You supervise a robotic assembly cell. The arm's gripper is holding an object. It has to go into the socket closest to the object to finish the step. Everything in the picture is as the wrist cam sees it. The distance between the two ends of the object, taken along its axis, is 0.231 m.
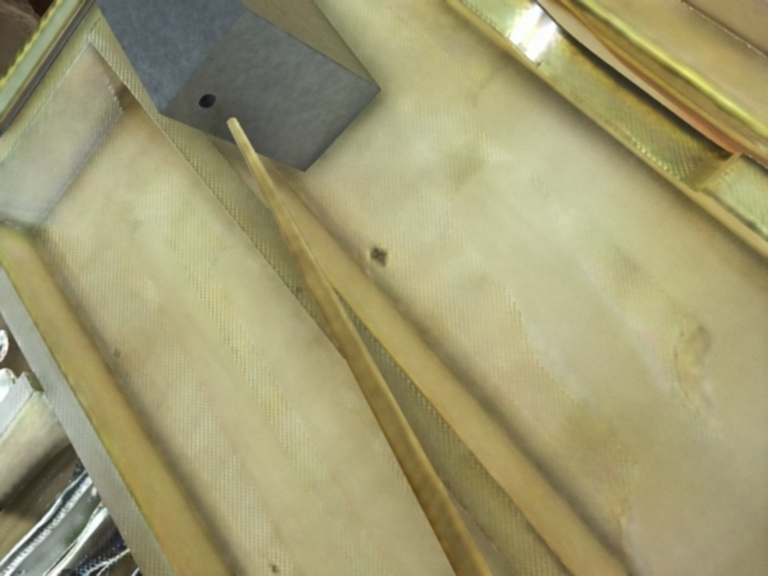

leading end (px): (231, 121)
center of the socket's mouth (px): (207, 101)
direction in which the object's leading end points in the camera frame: [-0.45, -0.77, 0.45]
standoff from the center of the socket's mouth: 10 mm
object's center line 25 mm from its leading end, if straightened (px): (268, 179)
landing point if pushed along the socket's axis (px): (218, 99)
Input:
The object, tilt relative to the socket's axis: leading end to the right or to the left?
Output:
right
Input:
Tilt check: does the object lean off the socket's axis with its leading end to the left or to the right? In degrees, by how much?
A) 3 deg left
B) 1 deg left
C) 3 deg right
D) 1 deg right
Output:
C
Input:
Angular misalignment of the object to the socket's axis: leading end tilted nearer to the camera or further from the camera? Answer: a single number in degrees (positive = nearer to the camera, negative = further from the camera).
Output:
0
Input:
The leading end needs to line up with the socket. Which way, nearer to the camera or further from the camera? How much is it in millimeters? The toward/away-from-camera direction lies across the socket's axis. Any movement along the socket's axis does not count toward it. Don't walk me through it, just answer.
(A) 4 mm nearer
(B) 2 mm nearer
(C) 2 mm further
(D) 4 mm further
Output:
B
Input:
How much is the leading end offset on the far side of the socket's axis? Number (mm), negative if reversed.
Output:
2
